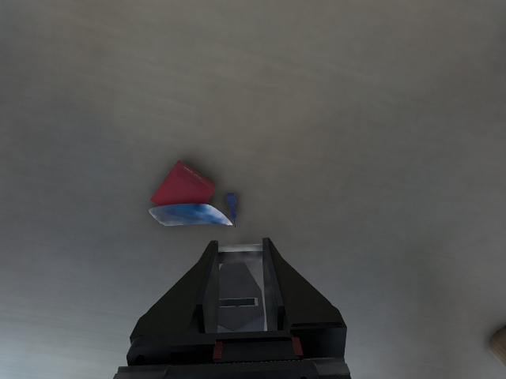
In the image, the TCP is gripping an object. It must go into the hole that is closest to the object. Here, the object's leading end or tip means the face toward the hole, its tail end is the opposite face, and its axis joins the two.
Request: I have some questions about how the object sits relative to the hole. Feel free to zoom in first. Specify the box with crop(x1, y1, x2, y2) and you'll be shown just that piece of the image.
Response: crop(190, 210, 310, 330)
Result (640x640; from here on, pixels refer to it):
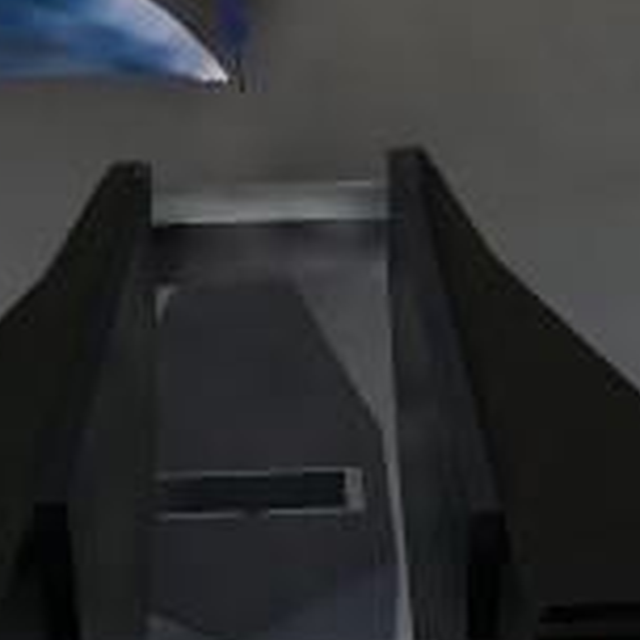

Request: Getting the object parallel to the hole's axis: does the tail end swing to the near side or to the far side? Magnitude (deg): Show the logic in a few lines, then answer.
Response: Leading end at [277, 264]
10 mm back along its center line: [276, 208]
If it were straight, that would be at [276, 196]
The difference has a component of 10.7 px to the near side
At about 4.56 px/mm, that's 10.7 / 4.56 = 2.3 mm
Its tail end leans asin(2.3 / 10) = 13° that way, so its leading end points to the far side
Final answer: far side, 13°

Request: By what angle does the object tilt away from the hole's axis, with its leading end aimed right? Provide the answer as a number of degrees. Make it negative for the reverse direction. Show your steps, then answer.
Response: Leading end at [277, 264]
10 mm back along its center line: [276, 208]
If it were straight, that would be at [276, 196]
The difference has a component of 1.1 px left
At about 8.17 px/mm, that's 1.1 / 8.17 = 0.1 mm
Its tail end leans asin(0.1 / 10) = 1° that way, so its leading end points right
Final answer: 1

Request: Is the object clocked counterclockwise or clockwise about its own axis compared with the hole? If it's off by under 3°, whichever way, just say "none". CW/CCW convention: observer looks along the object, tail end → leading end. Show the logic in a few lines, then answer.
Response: Across its leading end, its midline runs from [157, 268] to [396, 260]
Matched to the hole, that would run from [157, 269] to [396, 259]
So it's rolled about 1° clockwise
Final answer: none

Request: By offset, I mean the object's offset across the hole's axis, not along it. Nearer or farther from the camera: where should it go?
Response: farther

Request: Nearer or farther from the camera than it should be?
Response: nearer

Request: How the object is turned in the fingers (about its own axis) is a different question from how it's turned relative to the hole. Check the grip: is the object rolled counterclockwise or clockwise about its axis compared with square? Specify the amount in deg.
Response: 0°

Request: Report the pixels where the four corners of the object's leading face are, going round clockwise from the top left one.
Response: [158, 249], [394, 242], [398, 279], [155, 287]

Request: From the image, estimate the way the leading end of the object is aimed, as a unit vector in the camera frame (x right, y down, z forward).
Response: [-0.01, 0.82, 0.57]
